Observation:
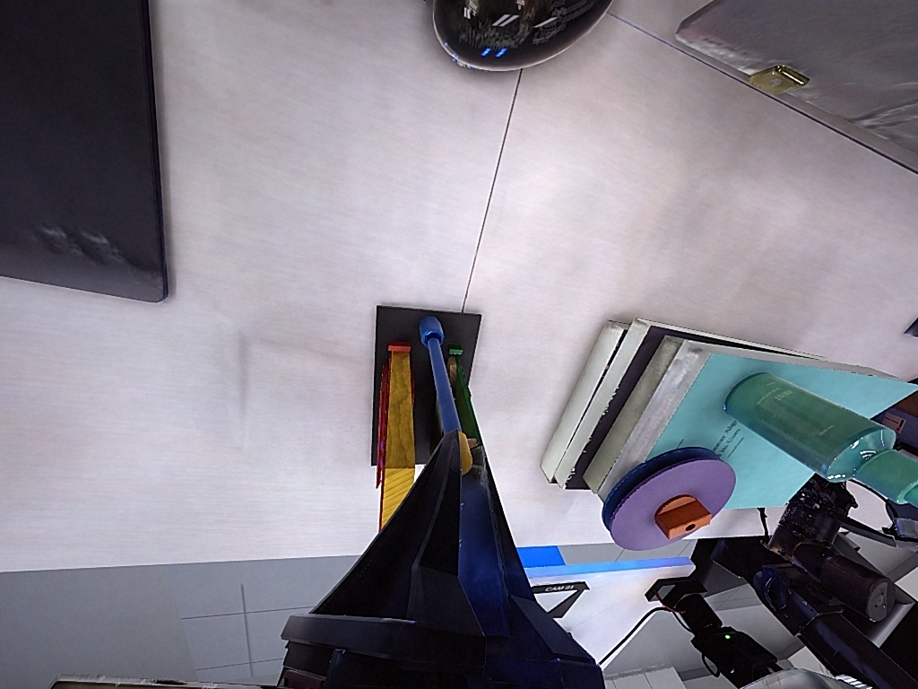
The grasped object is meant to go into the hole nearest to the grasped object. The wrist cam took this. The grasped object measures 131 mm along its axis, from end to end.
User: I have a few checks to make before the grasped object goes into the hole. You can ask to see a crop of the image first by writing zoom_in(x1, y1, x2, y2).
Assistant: zoom_in(390, 290, 490, 390)
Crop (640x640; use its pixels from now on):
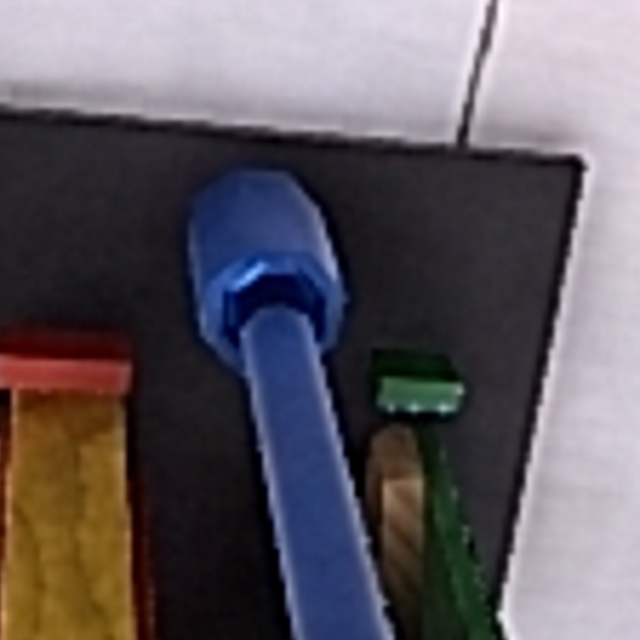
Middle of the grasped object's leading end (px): [275, 328]
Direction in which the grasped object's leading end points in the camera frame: [-0.17, -0.45, 0.88]
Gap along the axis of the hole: 0.3 mm
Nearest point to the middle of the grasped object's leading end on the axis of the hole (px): [274, 315]
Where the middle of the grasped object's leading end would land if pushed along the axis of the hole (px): [275, 327]
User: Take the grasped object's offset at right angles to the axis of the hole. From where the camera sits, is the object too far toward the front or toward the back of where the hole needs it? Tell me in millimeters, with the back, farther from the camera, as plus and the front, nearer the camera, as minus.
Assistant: +1.8 mm
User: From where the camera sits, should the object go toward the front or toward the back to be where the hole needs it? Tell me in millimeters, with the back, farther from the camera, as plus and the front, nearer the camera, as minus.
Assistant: -1.8 mm
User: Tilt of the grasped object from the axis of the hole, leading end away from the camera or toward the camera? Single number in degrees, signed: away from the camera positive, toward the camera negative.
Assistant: -1
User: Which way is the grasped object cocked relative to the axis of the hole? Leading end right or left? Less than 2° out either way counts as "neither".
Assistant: neither
